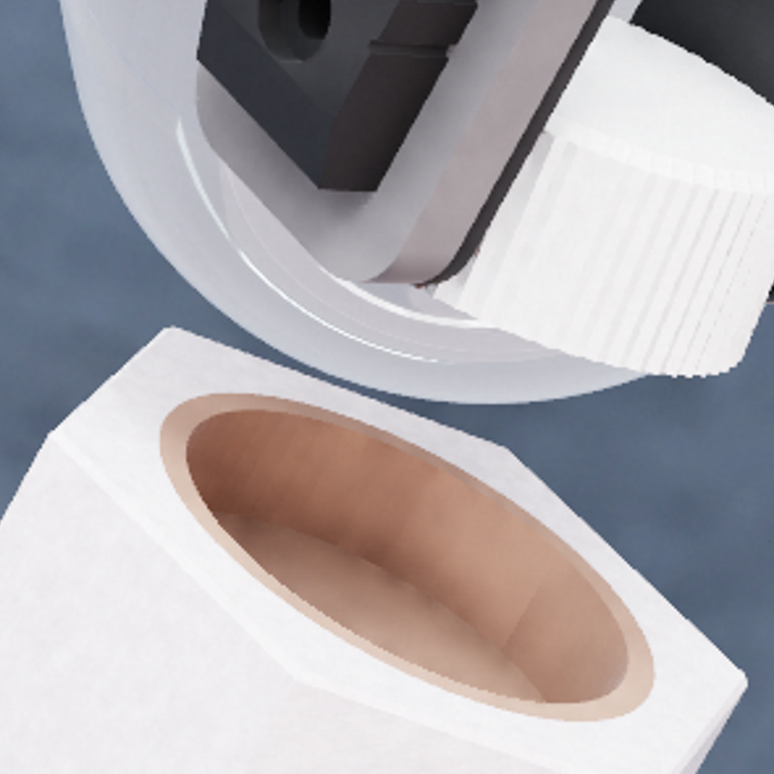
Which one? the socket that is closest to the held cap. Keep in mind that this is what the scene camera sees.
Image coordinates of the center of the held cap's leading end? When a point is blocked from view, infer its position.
x=522, y=264

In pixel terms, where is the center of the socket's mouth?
x=408, y=554

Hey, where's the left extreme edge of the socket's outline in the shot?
x=191, y=431

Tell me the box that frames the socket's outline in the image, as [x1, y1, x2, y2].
[185, 409, 628, 703]

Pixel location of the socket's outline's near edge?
x=362, y=637

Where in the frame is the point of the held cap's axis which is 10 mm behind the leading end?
x=580, y=127

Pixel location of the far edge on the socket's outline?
x=452, y=475

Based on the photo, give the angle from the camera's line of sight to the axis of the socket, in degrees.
68°

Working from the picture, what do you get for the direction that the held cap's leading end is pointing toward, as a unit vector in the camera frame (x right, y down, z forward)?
[-0.38, 0.88, 0.28]

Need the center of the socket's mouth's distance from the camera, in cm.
62.0 cm

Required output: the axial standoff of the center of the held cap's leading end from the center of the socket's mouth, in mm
23.4 mm

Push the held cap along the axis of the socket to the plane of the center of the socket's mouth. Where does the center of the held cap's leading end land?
x=357, y=556

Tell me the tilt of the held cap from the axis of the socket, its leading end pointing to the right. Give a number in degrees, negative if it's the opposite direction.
6

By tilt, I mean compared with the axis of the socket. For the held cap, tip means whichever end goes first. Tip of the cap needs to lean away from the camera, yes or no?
Yes

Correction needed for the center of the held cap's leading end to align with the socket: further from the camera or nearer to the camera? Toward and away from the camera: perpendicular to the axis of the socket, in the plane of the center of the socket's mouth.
Further

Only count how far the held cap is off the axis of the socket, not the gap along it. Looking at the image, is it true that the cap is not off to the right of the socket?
Yes

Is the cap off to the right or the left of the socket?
It's off to the left.
